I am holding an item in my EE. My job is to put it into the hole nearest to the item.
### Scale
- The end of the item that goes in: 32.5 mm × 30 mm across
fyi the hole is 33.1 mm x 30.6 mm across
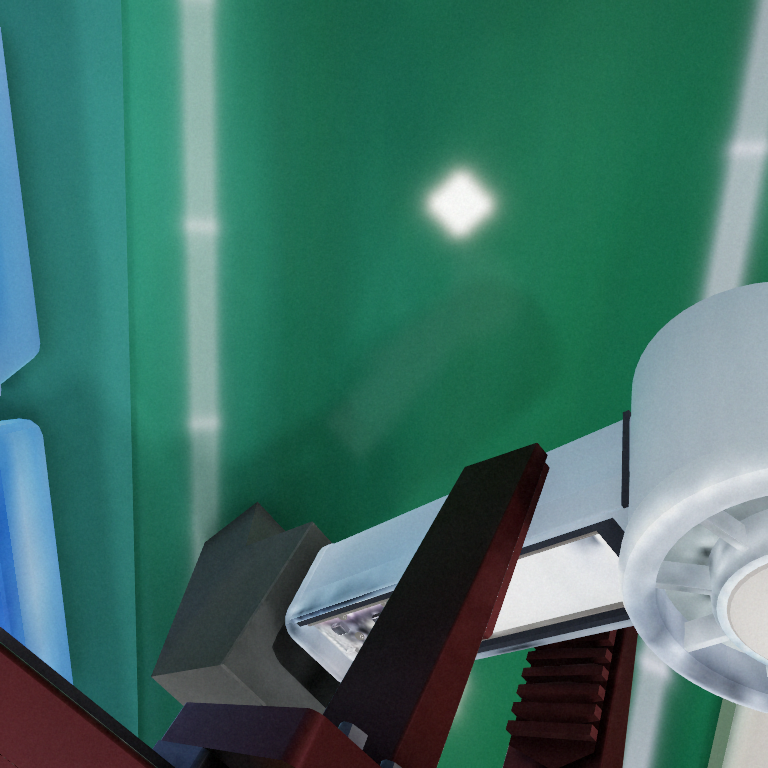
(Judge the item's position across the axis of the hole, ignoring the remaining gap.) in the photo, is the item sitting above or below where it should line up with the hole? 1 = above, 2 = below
1
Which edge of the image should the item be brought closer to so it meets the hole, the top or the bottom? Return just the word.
bottom
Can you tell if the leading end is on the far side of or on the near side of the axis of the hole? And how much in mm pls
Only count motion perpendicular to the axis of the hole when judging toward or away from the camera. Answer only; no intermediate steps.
0.5 mm to the far side
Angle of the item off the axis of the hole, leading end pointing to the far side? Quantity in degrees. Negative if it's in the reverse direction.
-1
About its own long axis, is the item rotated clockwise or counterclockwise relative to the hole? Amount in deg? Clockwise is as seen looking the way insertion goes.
1° counterclockwise
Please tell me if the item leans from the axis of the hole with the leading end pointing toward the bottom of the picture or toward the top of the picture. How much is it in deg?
4° down
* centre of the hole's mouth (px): [329, 635]
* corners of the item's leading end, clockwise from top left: [324, 538], [385, 600], [349, 693], [277, 626]
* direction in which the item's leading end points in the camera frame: [-0.70, 0.43, 0.57]
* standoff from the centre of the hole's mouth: 4.0 mm
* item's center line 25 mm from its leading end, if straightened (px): [395, 599]
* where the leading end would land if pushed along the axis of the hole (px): [327, 614]
